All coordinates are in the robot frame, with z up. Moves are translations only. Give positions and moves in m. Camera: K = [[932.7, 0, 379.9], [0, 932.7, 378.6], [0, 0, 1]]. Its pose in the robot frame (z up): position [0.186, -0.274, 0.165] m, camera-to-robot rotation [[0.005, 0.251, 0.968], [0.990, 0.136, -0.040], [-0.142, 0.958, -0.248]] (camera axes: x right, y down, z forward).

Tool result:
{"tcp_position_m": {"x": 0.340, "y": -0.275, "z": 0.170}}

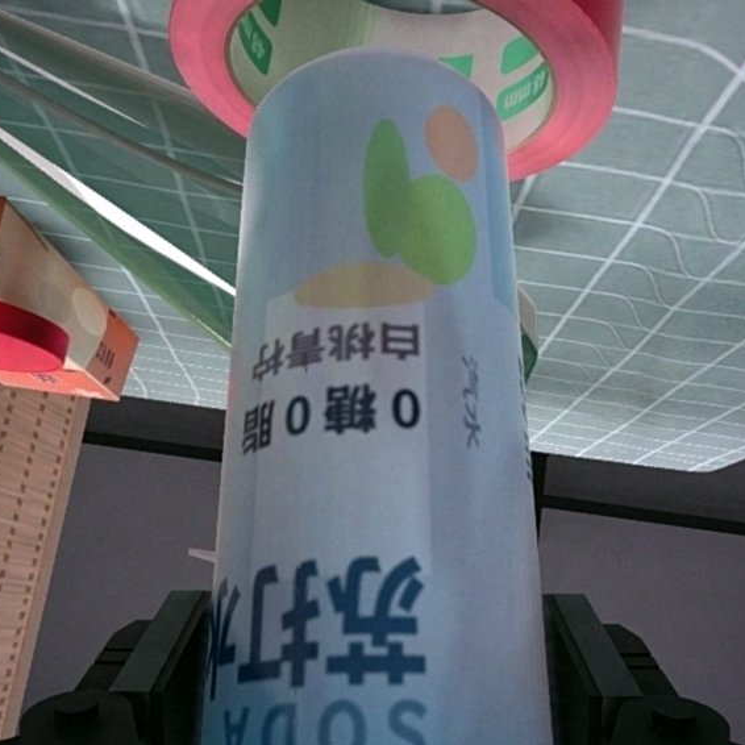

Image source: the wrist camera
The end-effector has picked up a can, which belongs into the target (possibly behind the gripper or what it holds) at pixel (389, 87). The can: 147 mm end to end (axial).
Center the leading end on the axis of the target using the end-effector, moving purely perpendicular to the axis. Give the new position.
{"x": 0.359, "y": -0.275, "z": 0.170}
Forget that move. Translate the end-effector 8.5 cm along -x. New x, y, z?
{"x": 0.255, "y": -0.275, "z": 0.170}
